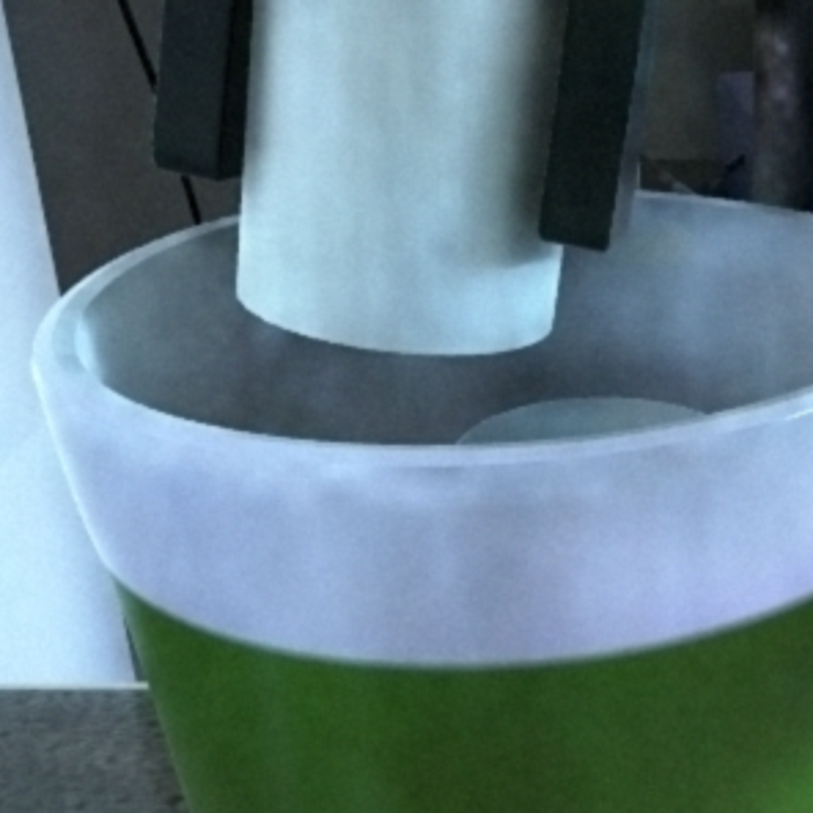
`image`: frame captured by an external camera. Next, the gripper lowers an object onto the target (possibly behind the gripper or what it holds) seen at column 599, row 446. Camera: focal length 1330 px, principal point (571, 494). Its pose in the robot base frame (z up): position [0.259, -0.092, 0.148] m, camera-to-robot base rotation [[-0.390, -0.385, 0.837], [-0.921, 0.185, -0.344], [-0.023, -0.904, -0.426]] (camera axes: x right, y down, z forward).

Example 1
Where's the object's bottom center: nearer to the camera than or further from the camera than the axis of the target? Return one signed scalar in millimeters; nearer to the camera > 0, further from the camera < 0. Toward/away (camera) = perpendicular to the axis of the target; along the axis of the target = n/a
-3

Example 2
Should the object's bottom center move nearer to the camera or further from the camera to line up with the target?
Nearer

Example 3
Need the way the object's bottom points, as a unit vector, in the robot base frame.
[0.03, 0.17, -0.99]

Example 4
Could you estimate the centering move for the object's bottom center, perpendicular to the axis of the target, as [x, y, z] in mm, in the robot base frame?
[-10.4, -19.6, 0.0]

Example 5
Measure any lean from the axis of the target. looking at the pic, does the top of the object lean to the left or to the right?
right

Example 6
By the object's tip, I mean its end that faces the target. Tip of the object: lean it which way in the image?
Right

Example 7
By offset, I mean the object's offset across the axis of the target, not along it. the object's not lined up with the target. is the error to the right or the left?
to the left

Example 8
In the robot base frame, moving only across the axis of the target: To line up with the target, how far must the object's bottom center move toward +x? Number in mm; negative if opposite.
-10

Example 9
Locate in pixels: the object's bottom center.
(397, 306)

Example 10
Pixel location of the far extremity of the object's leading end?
(404, 268)

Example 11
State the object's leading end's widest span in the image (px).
317 px

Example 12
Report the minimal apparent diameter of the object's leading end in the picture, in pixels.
85 px

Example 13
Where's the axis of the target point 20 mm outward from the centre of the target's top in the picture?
(596, 276)

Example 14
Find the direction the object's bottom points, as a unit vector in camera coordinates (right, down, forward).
[-0.14, 0.91, 0.39]

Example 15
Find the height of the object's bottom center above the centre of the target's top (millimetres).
17 mm

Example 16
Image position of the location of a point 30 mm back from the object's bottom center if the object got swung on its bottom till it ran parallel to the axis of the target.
(374, 20)
